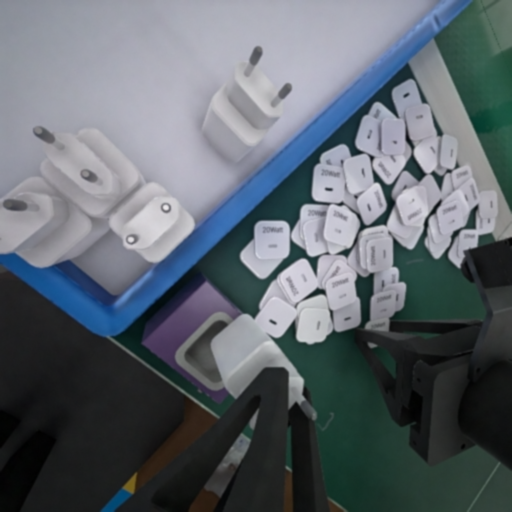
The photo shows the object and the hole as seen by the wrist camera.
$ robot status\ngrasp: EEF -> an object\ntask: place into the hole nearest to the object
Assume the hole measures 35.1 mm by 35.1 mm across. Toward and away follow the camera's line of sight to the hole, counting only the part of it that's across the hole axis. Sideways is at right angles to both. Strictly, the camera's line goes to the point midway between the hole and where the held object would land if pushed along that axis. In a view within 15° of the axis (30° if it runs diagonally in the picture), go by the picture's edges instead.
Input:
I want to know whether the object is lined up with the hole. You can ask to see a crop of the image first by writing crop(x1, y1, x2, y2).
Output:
crop(130, 250, 380, 500)
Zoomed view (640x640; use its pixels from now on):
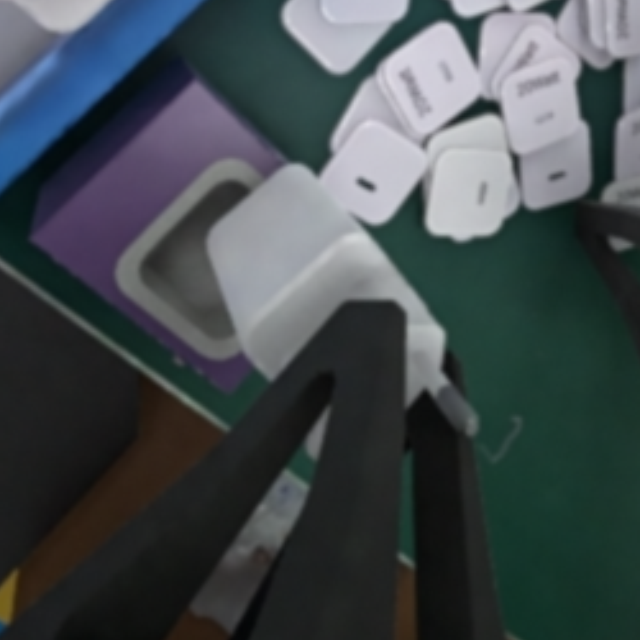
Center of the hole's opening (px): [226, 260]
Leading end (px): [283, 238]
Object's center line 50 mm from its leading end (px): [354, 352]
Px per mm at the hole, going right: 4.0
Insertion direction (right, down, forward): [-0.32, -0.12, 0.94]
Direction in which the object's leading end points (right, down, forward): [-0.33, -0.12, 0.94]
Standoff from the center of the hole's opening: 2 mm
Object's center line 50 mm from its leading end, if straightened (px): [353, 351]
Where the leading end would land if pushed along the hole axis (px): [281, 235]
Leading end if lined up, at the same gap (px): [227, 264]
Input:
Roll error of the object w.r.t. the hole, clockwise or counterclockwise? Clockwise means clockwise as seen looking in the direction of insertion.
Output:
Clockwise
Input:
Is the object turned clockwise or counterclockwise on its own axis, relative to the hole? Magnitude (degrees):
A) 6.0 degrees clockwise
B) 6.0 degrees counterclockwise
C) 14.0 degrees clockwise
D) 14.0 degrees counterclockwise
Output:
A
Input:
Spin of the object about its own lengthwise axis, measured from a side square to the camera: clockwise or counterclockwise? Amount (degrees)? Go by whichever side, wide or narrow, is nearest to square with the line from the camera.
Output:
Counterclockwise, 7.5 degrees
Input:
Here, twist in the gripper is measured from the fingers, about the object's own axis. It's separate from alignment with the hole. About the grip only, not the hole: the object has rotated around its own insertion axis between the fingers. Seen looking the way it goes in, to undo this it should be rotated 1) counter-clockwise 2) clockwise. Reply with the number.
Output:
1
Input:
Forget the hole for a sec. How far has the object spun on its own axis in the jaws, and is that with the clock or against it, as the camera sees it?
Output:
7.1 degrees with the clock
